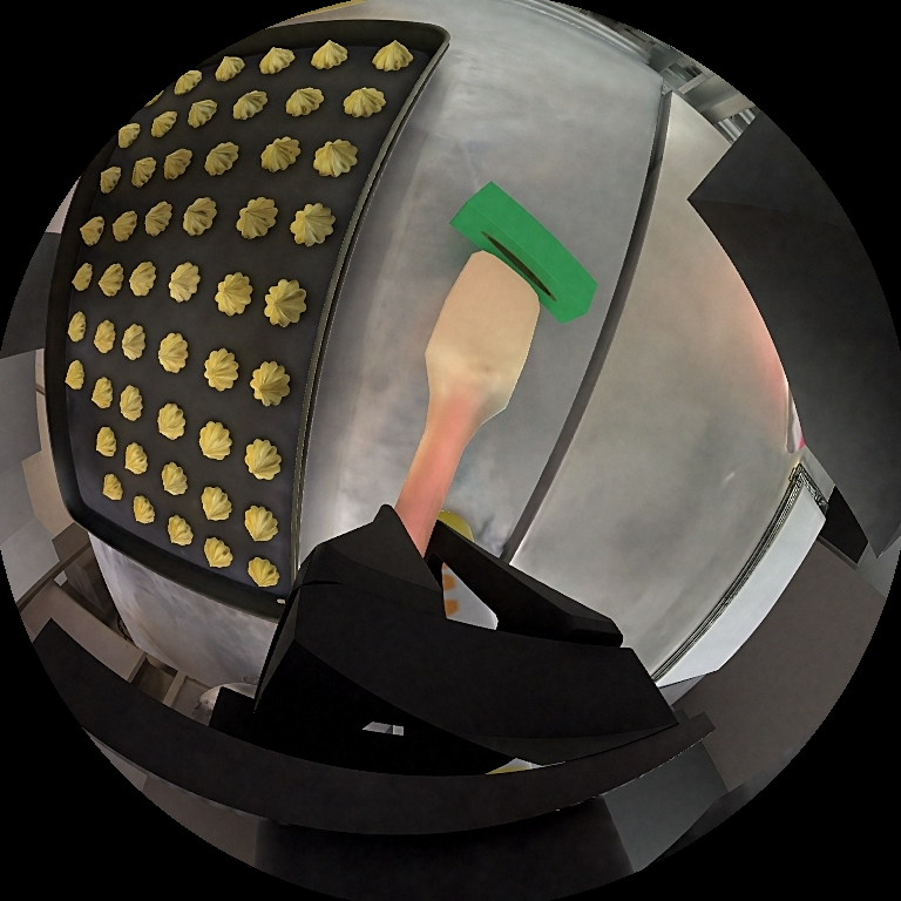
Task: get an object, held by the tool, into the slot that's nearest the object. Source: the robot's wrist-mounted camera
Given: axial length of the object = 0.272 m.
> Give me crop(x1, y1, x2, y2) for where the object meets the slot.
crop(240, 130, 630, 520)
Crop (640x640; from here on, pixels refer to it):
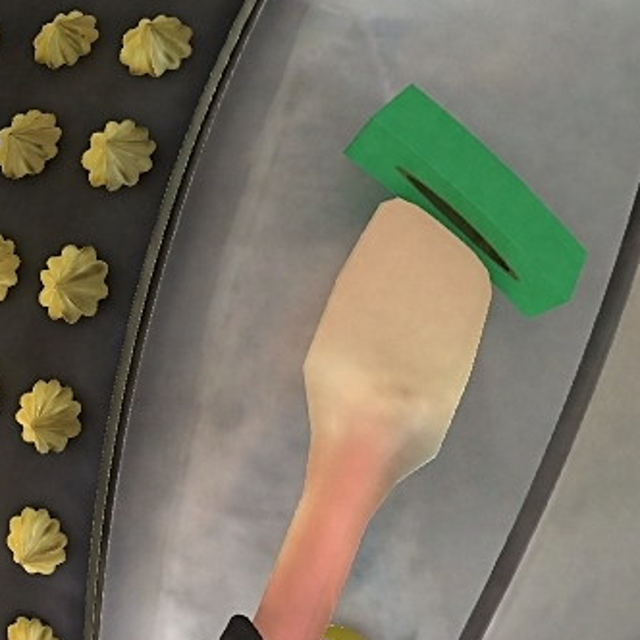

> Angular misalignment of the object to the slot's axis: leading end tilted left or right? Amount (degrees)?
7° left

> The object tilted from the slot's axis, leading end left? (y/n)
Yes

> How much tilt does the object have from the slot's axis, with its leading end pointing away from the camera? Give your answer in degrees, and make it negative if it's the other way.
+7

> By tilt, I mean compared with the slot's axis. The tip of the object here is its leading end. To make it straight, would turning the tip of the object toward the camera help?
Yes

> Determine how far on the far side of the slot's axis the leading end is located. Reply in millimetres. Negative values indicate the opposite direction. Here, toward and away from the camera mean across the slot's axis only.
+3.0

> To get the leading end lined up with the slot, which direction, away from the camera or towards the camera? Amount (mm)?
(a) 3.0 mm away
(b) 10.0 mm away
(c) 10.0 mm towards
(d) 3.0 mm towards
d
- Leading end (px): (447, 230)
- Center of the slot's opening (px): (460, 223)
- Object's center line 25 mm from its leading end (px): (430, 271)
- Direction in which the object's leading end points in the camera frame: [0.33, -0.88, 0.34]
